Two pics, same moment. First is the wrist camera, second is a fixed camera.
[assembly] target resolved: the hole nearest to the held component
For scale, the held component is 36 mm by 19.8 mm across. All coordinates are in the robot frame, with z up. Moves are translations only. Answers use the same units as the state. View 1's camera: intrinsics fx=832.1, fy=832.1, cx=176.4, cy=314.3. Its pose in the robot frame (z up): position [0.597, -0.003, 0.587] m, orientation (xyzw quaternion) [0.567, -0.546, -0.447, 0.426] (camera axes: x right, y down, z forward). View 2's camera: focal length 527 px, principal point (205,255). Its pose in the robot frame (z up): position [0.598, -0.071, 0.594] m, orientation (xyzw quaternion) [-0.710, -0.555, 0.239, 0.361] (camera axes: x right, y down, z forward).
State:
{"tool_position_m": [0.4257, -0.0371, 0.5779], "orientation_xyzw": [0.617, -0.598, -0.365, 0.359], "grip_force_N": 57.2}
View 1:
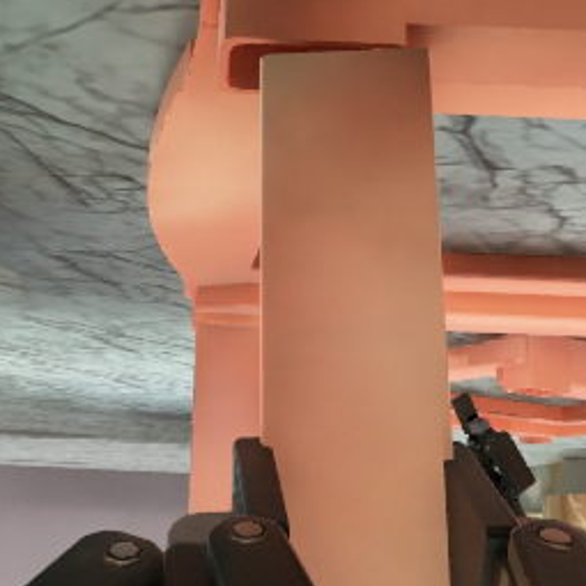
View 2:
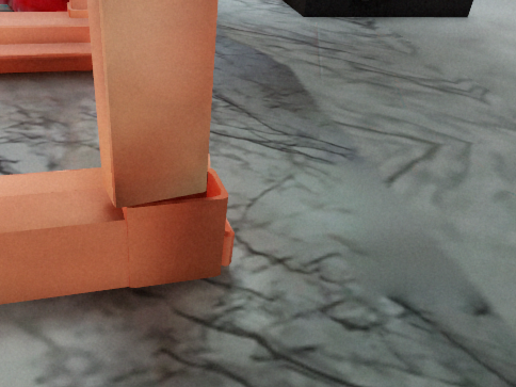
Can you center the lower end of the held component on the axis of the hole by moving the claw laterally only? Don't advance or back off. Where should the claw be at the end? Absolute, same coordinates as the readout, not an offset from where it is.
[0.4238, -0.0297, 0.5779]
